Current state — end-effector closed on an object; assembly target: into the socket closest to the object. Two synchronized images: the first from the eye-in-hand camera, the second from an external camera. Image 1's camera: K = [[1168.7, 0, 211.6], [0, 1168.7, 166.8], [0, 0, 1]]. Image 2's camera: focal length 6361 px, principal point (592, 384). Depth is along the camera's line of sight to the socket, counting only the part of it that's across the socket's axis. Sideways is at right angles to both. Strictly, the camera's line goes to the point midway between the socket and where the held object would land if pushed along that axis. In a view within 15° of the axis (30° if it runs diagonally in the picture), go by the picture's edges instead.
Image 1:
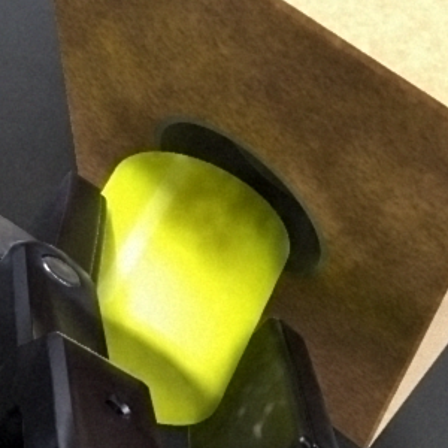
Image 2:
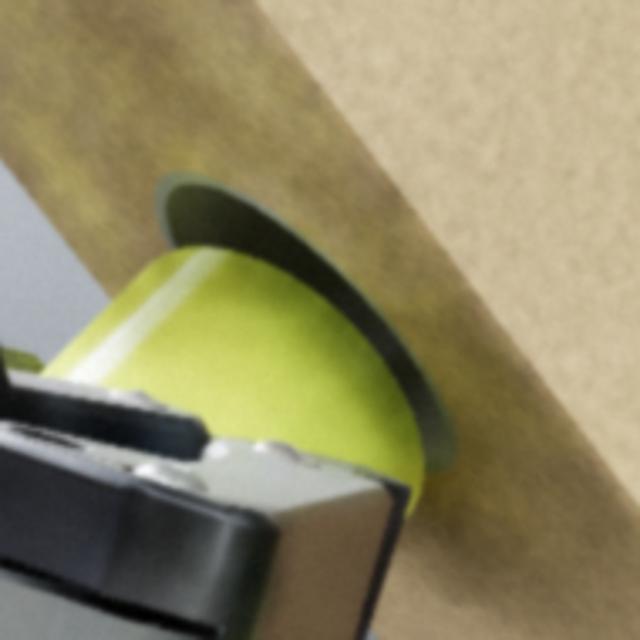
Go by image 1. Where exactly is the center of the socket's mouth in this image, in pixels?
(238, 199)
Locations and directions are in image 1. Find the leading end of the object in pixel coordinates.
(199, 216)
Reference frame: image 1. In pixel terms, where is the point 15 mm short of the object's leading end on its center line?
(160, 291)
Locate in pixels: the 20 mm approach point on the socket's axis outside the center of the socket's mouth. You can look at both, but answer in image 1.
(154, 290)
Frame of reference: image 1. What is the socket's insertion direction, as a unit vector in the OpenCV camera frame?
[0.63, -0.67, 0.40]
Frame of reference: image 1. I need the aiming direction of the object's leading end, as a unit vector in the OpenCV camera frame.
[0.40, -0.74, 0.55]
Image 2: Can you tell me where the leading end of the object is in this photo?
(276, 392)
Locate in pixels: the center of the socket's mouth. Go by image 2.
(304, 324)
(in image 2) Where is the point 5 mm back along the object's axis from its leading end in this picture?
(242, 427)
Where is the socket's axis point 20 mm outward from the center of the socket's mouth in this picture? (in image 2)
(143, 485)
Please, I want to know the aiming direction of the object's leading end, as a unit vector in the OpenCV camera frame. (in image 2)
[0.55, -0.59, 0.59]
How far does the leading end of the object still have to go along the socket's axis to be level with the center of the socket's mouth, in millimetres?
4.4 mm
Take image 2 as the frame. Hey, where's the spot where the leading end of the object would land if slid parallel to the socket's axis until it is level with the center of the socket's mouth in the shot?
(310, 358)
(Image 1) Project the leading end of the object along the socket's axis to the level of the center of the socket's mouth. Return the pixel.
(217, 198)
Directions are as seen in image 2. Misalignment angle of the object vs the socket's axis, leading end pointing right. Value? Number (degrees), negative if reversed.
0
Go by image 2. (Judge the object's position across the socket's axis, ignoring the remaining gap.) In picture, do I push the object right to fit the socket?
No
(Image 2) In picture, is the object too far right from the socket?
Yes
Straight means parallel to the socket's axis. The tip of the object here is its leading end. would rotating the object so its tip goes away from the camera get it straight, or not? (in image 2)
no
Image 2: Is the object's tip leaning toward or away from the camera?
It's leaning away from the camera.
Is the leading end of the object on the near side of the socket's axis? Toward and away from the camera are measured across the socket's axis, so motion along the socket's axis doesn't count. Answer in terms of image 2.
No
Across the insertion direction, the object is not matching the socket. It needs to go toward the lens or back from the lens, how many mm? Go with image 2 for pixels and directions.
Toward the lens, 5.3 mm.
